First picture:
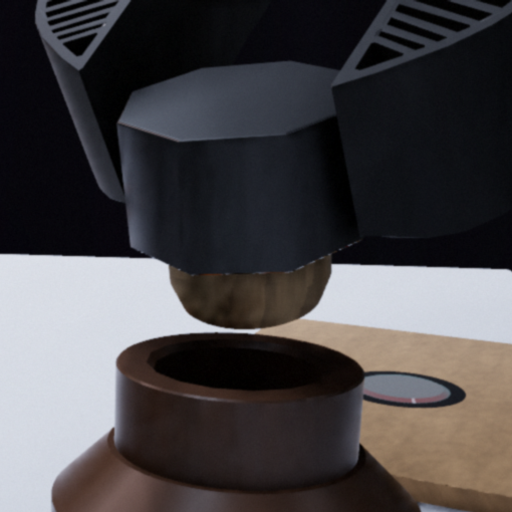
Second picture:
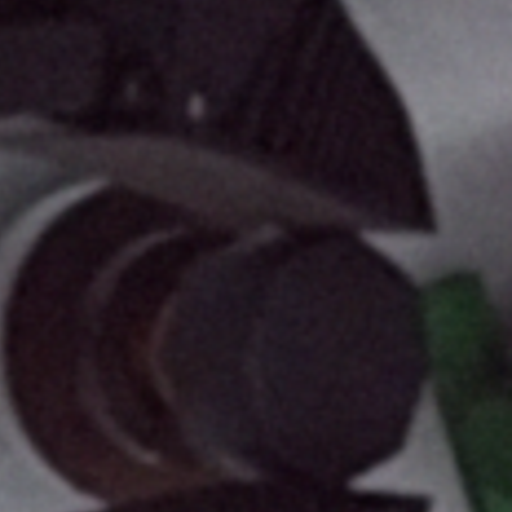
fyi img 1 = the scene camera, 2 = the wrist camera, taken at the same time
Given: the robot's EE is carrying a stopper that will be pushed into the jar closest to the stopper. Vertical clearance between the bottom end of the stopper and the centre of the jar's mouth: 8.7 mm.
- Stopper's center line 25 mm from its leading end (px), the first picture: x=241, y=126
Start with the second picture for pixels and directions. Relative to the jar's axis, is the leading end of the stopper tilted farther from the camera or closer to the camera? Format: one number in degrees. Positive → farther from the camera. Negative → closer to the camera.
-16
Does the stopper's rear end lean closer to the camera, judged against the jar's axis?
No
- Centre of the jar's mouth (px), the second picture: x=205, y=350
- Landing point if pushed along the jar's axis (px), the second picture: x=183, y=349
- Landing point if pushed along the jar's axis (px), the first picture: x=247, y=357
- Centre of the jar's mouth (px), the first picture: x=238, y=362
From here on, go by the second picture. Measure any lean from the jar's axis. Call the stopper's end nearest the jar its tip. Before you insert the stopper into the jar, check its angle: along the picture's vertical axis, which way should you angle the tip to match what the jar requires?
Up
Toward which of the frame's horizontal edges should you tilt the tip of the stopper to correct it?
Toward the top edge
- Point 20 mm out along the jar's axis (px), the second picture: x=259, y=356
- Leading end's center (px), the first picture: x=250, y=297
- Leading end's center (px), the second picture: x=205, y=352
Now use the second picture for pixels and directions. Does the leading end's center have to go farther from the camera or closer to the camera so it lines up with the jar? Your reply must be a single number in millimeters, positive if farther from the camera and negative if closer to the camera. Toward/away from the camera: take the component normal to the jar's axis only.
+3
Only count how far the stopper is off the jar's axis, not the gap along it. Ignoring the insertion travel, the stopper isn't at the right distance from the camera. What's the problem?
It's too close to the camera.
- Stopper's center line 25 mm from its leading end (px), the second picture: x=324, y=358
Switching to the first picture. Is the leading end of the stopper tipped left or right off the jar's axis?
Right
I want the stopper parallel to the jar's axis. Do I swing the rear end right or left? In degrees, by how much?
Right, 5 degrees
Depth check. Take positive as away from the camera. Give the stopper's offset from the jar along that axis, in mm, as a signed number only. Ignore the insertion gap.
+3
